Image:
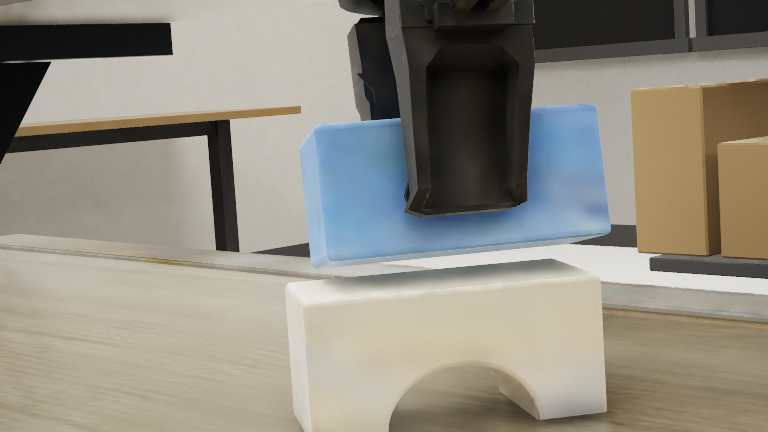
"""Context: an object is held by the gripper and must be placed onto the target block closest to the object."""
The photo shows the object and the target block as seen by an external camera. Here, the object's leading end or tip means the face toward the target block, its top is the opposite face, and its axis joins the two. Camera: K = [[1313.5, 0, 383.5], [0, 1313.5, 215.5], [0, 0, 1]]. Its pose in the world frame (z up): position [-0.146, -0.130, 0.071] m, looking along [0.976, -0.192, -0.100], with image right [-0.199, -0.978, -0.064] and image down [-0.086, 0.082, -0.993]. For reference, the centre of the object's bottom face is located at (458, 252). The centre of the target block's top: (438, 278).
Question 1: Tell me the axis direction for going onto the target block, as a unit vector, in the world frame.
[0.00, 0.00, -1.00]
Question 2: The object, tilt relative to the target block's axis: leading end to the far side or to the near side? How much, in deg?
10° to the near side
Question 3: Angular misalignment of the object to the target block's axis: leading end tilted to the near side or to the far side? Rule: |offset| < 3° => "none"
near side
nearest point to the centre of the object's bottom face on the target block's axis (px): (437, 257)
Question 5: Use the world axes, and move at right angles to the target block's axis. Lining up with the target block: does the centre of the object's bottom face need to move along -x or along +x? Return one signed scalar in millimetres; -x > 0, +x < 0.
5
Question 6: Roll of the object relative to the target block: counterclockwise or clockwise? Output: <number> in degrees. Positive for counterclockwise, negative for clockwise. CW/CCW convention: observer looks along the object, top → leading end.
0
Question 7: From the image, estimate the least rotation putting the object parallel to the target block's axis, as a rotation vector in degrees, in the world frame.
[0, -11, 0]
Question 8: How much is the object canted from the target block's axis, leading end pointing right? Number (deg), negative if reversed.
3
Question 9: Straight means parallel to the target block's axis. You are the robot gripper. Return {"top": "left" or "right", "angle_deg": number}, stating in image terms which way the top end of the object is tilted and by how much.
{"top": "left", "angle_deg": 3}
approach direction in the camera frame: [0.06, 0.99, 0.10]
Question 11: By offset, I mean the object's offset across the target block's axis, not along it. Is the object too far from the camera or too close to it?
Too far from the camera, by 6 mm.
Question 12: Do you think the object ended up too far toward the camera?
No
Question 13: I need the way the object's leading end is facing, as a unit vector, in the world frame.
[-0.18, -0.01, -0.98]
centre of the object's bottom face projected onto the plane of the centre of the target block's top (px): (459, 272)
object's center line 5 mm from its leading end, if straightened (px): (456, 229)
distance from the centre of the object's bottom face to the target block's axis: 8 mm
